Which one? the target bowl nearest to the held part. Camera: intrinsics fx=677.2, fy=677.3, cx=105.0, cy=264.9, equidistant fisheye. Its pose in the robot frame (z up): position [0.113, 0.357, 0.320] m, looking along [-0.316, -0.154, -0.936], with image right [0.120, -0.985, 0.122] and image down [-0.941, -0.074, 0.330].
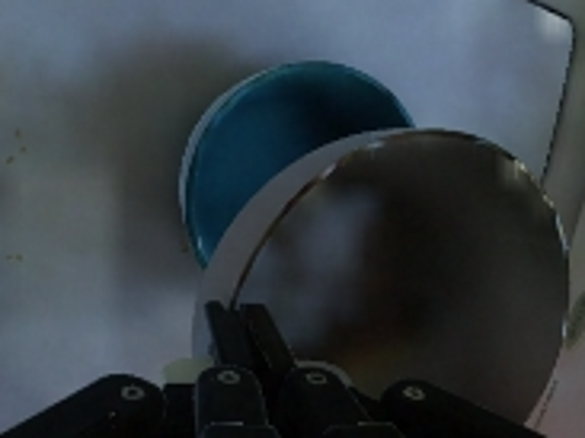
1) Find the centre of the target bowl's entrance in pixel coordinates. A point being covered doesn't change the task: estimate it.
(315, 197)

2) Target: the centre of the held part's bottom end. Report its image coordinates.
(327, 282)

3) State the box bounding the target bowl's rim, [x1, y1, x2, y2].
[192, 68, 421, 315]

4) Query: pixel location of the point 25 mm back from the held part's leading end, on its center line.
(360, 305)

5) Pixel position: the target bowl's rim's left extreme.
(191, 199)

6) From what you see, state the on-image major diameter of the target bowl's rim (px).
252

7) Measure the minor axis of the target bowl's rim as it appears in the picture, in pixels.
223

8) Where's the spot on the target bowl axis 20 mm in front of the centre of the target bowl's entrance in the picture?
(334, 208)

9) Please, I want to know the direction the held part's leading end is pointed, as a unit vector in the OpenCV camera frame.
[-0.12, -0.27, 0.96]

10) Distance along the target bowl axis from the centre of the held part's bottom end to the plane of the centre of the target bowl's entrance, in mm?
Unclear from this far: probably 47 to 78 mm. A closer look would help.

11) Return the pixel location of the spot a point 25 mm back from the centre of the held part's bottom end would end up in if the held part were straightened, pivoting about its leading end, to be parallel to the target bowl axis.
(360, 310)

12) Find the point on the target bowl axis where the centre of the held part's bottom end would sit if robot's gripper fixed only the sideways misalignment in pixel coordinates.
(388, 241)

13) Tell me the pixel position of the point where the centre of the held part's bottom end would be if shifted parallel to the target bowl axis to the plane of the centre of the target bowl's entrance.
(265, 229)

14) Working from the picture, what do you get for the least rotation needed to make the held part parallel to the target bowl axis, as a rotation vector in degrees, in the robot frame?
[0, -4, 0]

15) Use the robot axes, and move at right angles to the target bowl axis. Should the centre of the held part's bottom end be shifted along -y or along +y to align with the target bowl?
-y

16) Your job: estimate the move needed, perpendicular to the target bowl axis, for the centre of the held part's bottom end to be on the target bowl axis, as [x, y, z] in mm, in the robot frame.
[16.7, -20.5, 0.0]

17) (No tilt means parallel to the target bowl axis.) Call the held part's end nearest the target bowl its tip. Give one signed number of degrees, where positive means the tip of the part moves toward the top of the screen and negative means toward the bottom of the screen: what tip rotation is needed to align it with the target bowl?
4

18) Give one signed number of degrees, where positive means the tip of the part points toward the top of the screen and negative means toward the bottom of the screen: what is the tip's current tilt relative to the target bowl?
-4

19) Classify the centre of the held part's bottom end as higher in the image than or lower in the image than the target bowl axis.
lower
